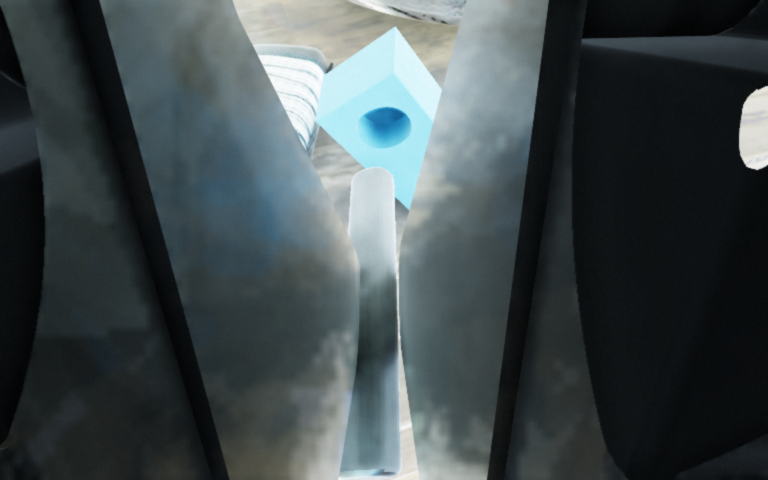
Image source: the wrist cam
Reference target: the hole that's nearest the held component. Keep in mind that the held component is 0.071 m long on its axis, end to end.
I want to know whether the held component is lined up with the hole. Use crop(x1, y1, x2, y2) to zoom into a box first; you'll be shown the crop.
crop(250, 60, 560, 370)
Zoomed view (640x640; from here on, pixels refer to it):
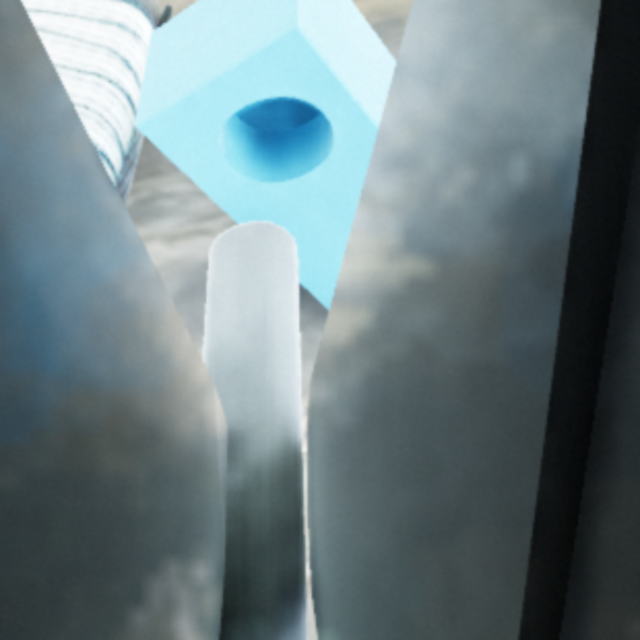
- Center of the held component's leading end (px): [253, 242]
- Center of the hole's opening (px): [276, 141]
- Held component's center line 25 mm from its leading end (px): [250, 410]
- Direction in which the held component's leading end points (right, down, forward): [0.00, -0.84, 0.55]
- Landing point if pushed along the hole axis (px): [259, 144]

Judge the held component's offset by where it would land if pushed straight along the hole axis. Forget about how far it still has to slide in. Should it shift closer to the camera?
Yes

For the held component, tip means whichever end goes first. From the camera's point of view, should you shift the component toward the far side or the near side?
The near side

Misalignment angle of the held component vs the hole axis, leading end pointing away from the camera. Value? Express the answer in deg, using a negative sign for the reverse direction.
-3

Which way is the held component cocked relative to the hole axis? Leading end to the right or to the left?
Left

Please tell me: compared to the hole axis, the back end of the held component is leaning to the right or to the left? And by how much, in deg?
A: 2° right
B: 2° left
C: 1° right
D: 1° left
A
